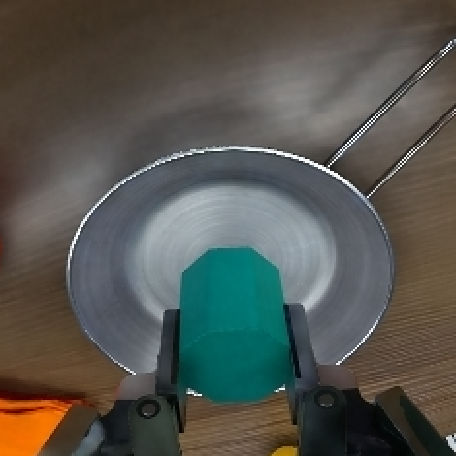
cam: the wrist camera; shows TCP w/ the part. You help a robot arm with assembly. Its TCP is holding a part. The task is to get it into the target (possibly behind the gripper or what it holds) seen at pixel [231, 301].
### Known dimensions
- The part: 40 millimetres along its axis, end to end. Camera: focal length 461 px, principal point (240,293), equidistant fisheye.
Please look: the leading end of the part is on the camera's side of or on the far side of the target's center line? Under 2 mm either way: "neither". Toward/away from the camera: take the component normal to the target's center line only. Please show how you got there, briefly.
Leading end at (231,287), target at (231,301)
Gap along the axis ≈ 4.9 mm
Pushed straight in, it lands at (231,279)
Its miss has a component of 22.8 px towards the camera
Scale that way ≈ 1.87 px/mm
Offset = 22.8 / 1.87 = 12.2 mm
So: camera's side
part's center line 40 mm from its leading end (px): (235,369)
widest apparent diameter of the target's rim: 317 px
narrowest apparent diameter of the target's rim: 241 px
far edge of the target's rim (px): (236,395)
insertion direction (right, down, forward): [-0.05, -0.67, 0.74]
